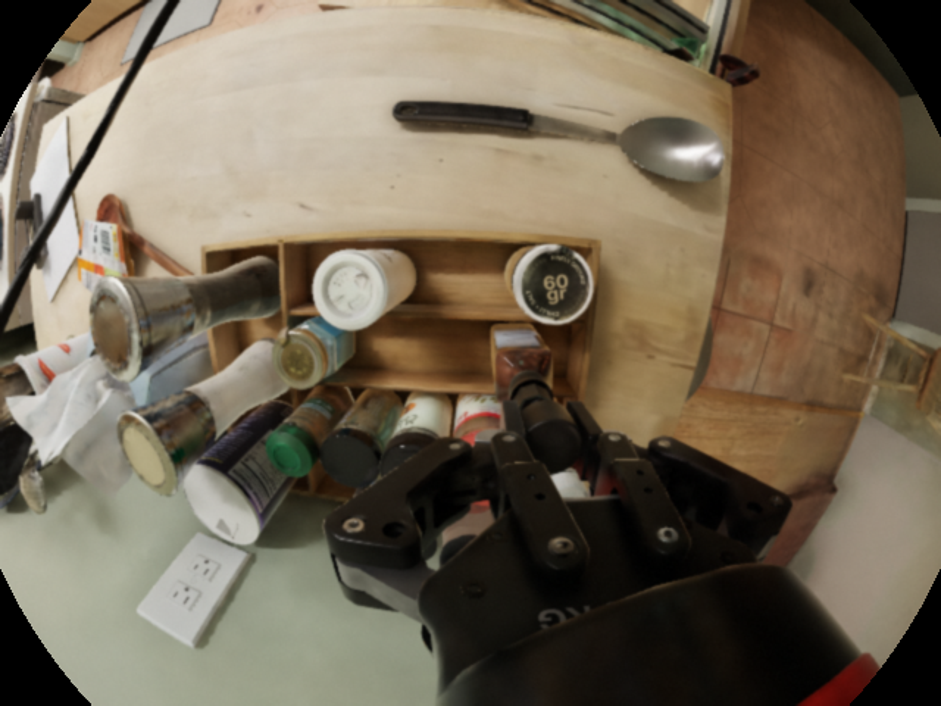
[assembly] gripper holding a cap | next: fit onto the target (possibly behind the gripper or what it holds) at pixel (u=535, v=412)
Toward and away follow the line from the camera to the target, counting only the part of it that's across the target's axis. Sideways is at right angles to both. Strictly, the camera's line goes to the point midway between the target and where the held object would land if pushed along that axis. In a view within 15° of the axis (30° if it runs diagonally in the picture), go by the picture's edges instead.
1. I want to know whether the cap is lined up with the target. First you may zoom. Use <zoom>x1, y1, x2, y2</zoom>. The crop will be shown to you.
<zoom>470, 320, 630, 480</zoom>
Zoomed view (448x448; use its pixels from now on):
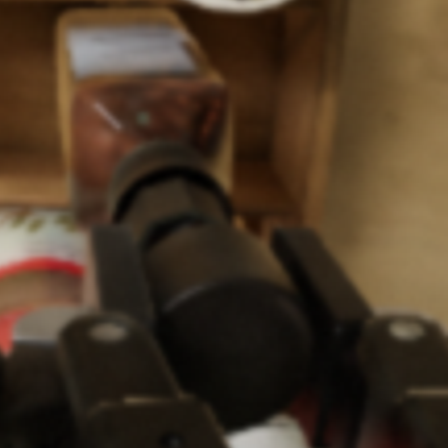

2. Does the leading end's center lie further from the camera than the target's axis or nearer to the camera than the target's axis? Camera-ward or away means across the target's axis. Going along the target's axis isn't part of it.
Nearer

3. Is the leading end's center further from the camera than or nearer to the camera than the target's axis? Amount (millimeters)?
Nearer, 7.9 mm
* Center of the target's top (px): [183, 260]
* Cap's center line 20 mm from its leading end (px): [229, 361]
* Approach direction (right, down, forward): [0.02, -0.28, 0.96]
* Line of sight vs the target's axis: 28°
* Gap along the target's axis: 30.0 mm
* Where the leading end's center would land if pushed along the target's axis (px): [178, 222]
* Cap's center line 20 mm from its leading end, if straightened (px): [228, 362]
